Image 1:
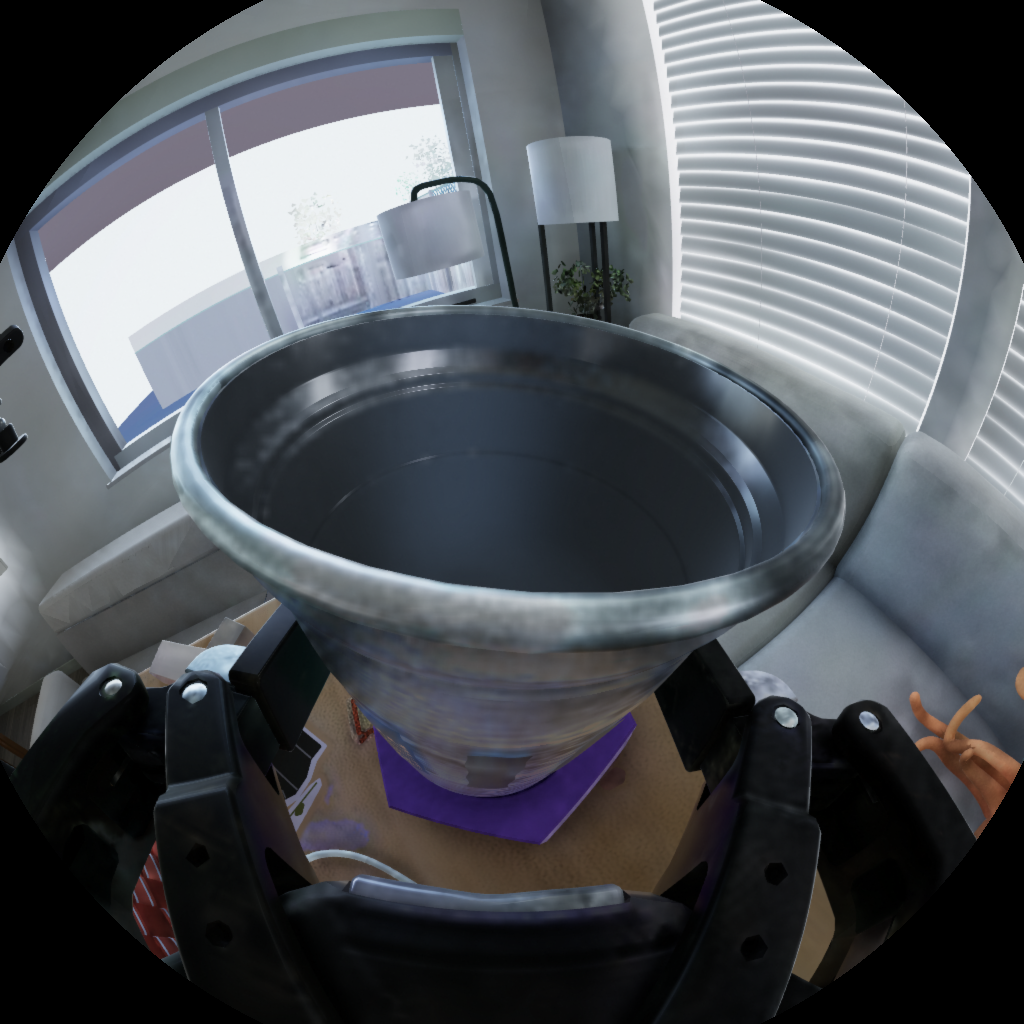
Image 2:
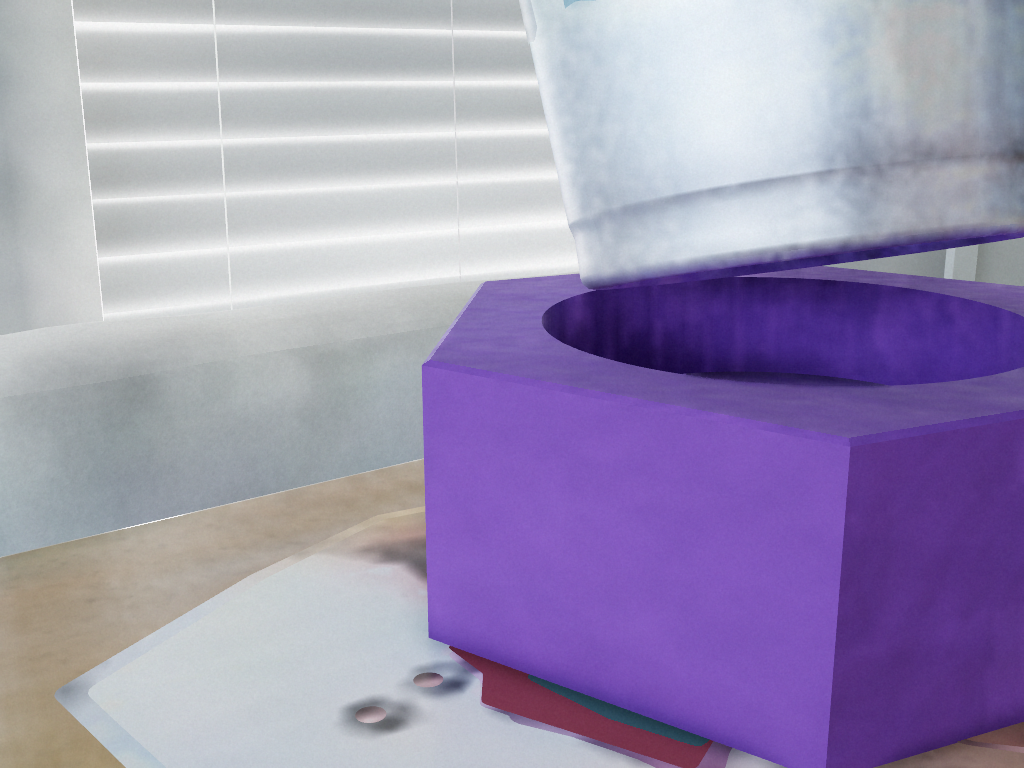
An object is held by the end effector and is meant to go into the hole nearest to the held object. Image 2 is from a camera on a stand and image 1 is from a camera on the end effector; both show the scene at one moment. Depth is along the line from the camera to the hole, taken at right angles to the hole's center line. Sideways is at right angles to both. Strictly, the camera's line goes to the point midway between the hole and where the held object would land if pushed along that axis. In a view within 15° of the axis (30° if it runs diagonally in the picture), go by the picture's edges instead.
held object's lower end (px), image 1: (483, 710)
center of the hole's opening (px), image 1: (489, 709)
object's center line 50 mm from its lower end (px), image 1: (489, 637)
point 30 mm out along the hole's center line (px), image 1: (471, 681)
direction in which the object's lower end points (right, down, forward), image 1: [-0.09, 0.79, 0.61]
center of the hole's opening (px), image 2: (785, 320)
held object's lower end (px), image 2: (812, 262)
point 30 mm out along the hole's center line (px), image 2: (798, 110)
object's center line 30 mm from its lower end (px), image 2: (790, 54)
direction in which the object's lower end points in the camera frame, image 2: [0.12, 0.99, 0.05]
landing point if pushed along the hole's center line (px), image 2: (809, 320)
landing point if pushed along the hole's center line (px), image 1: (487, 717)
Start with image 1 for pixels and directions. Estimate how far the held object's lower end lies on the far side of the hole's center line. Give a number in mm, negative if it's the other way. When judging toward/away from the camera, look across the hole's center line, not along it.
-3
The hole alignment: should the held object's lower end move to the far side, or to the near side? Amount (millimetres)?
far side, 3 mm
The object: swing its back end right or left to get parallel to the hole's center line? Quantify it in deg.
left, 14°
